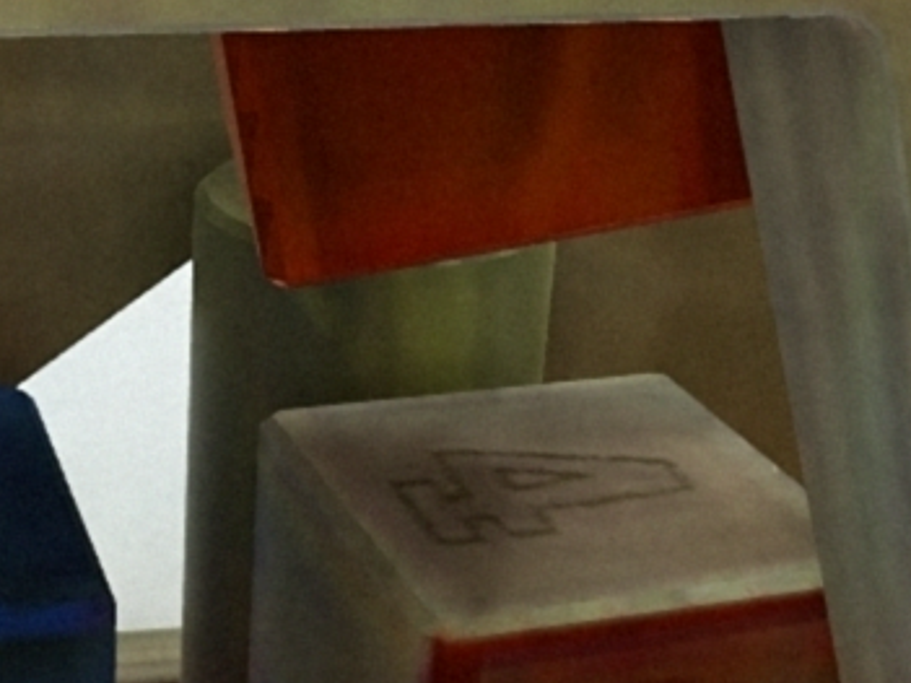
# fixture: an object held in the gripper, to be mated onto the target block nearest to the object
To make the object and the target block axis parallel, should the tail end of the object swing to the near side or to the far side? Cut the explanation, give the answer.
Far side
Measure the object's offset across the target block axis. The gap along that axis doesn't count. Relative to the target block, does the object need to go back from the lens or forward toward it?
Forward toward the lens, 3 mm.
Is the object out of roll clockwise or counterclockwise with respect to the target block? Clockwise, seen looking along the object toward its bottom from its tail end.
Clockwise
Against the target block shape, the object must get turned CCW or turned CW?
CCW
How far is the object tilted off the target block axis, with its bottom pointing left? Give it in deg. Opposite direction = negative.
-11
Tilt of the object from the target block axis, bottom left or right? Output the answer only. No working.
Right
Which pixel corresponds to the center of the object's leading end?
(496, 155)
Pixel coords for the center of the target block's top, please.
(478, 492)
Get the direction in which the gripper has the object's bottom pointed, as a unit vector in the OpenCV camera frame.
[0.14, 0.88, 0.45]
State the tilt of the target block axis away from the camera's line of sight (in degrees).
65°
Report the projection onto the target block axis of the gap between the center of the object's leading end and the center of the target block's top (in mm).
20 mm
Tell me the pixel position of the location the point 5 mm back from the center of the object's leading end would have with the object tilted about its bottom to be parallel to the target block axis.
(504, 69)
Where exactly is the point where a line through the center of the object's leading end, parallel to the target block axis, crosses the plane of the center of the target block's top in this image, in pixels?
(469, 470)
